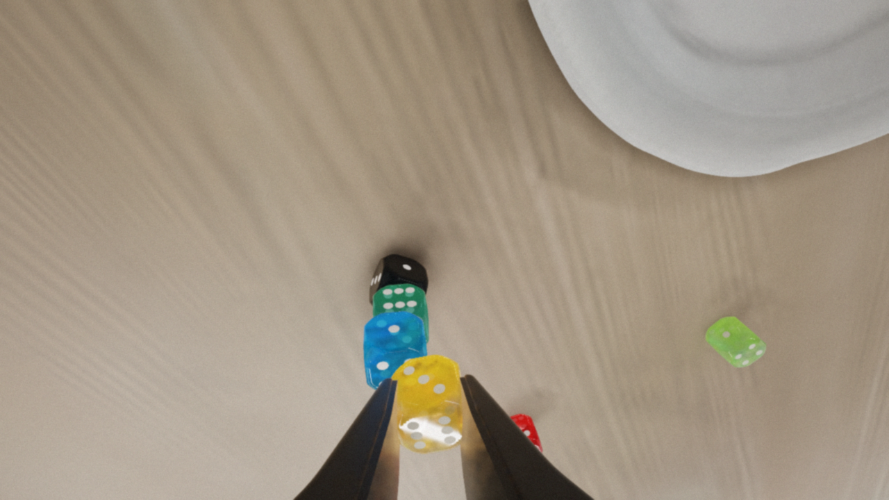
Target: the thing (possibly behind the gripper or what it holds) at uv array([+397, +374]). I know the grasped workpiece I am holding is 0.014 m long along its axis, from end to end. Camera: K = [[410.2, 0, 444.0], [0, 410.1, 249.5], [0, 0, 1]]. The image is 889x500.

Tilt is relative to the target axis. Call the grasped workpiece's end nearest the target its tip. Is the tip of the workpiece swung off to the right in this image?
Yes.
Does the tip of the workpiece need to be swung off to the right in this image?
No.
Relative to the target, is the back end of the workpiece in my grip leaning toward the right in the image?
No
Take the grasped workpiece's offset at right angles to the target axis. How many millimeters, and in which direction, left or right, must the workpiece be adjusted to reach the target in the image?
7.0 mm, left
